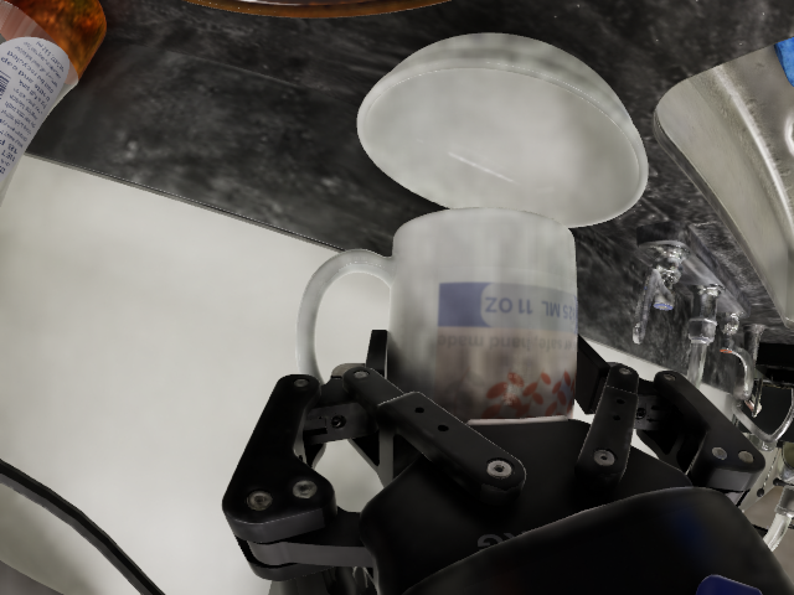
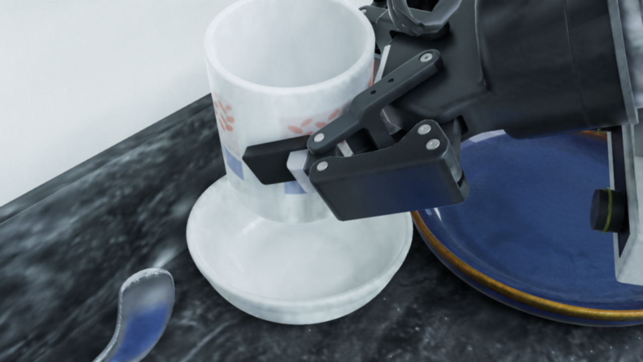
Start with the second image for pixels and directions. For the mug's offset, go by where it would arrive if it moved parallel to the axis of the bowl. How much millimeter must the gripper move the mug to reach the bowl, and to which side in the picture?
1.1 mm to the right
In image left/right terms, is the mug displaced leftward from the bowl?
Yes
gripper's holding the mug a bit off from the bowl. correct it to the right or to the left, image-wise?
to the right
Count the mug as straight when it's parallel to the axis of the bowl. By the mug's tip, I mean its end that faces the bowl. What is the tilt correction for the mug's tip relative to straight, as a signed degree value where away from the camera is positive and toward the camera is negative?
-12°
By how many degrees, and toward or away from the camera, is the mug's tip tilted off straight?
12 degrees, away from the camera.
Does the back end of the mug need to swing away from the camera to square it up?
Yes
